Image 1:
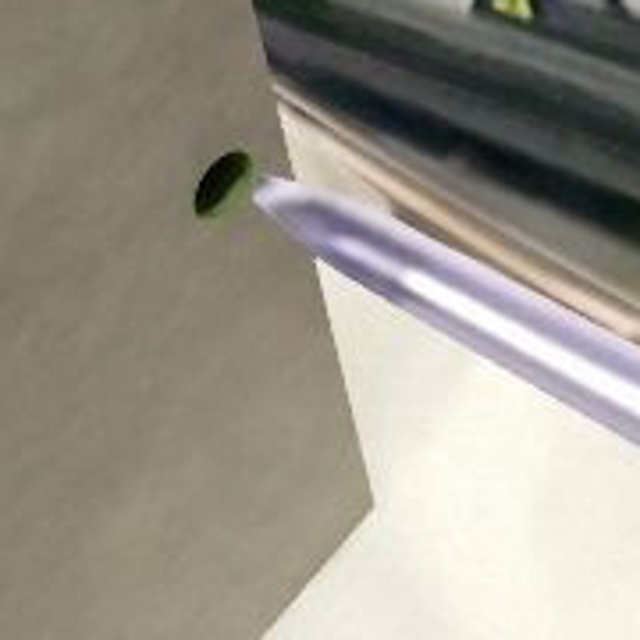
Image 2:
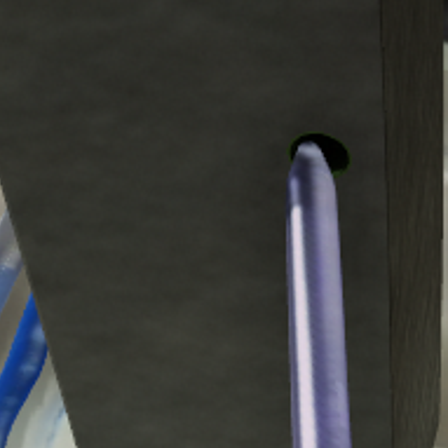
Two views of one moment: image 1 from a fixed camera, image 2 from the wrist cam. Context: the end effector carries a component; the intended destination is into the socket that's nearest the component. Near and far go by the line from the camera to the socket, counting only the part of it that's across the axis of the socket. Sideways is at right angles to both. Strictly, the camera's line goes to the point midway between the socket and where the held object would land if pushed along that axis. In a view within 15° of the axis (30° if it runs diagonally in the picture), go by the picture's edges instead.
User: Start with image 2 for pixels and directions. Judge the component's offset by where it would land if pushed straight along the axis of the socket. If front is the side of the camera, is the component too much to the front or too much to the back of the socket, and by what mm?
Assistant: Too much to the front, 4 mm.
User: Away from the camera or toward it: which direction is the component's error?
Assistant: Toward the camera.
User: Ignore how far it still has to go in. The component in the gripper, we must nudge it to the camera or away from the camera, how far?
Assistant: Away from the camera, 4 mm.
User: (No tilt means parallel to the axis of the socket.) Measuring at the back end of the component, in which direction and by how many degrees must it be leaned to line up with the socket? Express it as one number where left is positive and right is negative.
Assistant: +14°
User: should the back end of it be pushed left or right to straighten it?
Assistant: left
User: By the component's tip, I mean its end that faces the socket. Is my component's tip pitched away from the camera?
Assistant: No.
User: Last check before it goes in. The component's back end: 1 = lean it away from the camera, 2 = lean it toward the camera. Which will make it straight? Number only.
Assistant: 2
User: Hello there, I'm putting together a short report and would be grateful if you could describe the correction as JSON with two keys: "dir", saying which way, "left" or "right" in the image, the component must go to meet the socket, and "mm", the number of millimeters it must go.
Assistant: {"dir": "right", "mm": 1}
